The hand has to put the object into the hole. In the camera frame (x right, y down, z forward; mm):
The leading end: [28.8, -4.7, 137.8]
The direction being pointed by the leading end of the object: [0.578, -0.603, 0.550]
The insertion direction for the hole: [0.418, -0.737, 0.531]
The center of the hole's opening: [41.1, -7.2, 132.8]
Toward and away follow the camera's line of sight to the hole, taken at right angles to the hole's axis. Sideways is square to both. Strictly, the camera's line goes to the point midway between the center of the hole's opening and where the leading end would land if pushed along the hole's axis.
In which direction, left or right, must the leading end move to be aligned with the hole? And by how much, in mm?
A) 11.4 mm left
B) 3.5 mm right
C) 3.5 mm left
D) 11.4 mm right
D

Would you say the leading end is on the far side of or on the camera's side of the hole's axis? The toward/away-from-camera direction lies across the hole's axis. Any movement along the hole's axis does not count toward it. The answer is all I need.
Far side

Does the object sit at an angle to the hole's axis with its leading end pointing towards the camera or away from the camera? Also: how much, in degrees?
5° away

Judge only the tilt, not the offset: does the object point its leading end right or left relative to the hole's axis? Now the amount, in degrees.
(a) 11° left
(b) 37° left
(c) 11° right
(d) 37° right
c
